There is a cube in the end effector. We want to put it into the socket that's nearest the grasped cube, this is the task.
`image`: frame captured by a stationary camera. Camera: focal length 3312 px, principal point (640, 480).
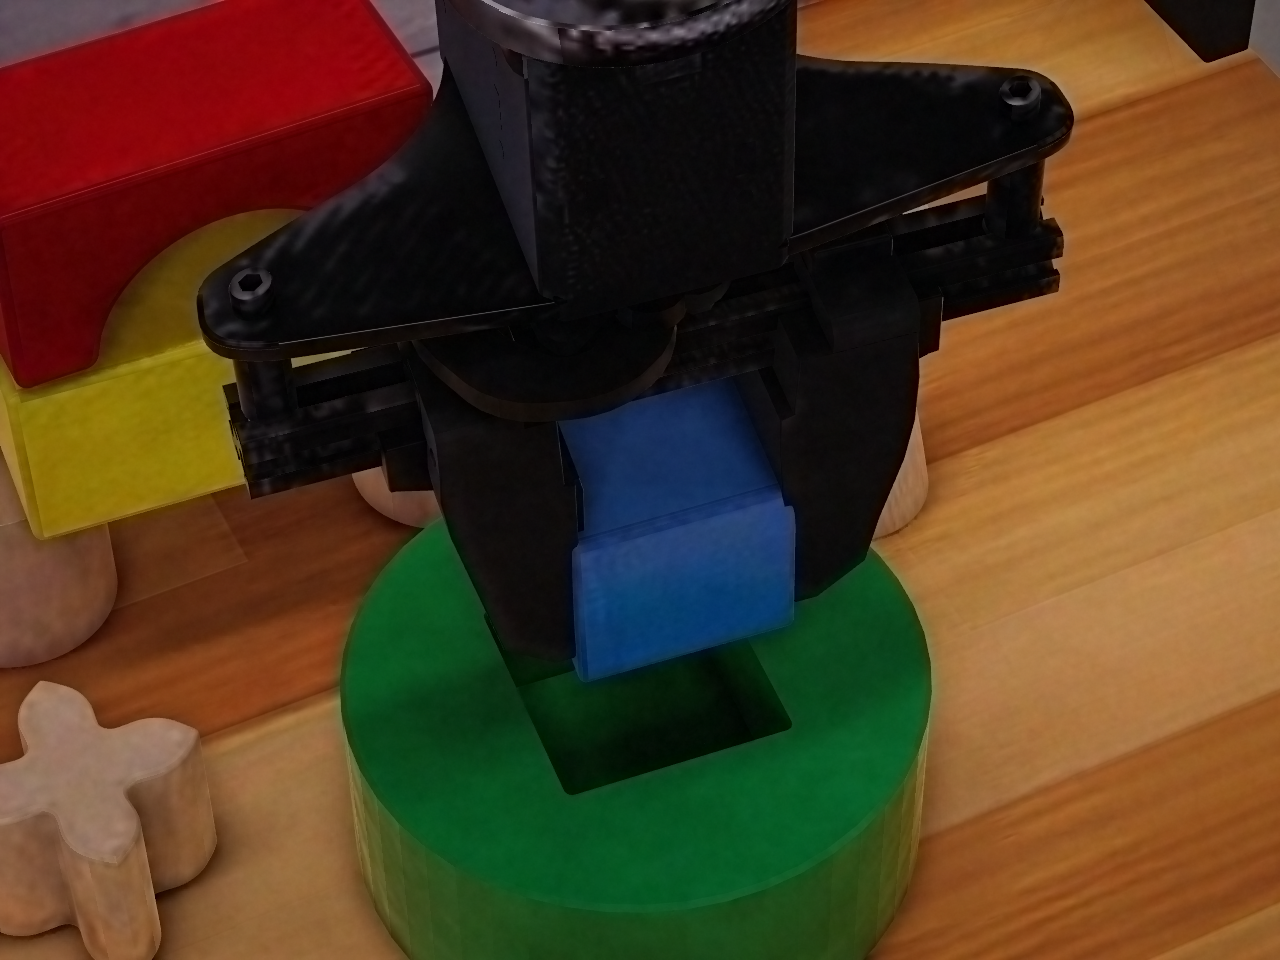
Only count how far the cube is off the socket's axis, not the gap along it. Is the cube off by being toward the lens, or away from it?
Away from the lens, 5.5 mm.
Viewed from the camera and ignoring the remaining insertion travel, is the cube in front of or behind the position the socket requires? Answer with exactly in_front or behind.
behind
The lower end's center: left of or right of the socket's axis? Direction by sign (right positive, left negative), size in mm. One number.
2.2
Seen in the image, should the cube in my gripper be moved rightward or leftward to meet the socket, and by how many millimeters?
Leftward, 2.2 mm
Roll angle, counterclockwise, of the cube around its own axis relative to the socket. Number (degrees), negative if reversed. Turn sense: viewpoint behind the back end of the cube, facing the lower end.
-2.9
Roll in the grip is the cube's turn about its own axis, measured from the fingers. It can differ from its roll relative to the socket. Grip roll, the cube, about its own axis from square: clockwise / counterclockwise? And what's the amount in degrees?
Counterclockwise, 0.6 degrees
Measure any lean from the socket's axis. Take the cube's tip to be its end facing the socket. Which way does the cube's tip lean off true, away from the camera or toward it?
Away
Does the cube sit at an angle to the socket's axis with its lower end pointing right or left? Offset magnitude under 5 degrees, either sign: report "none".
none
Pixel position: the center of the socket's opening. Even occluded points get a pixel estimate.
(635, 669)
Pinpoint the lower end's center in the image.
(651, 565)
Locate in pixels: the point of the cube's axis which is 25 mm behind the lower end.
(646, 444)
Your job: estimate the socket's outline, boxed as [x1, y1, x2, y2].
[481, 549, 794, 797]
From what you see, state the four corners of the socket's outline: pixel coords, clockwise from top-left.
(481, 612), (699, 549), (794, 727), (567, 797)
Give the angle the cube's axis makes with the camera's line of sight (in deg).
36.8 degrees
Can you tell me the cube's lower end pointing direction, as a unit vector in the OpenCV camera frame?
[0.03, 0.62, 0.78]
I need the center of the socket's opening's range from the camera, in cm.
43.6 cm
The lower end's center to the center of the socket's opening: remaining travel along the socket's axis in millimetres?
14.2 mm
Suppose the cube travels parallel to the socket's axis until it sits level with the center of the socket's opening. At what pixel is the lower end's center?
(652, 637)
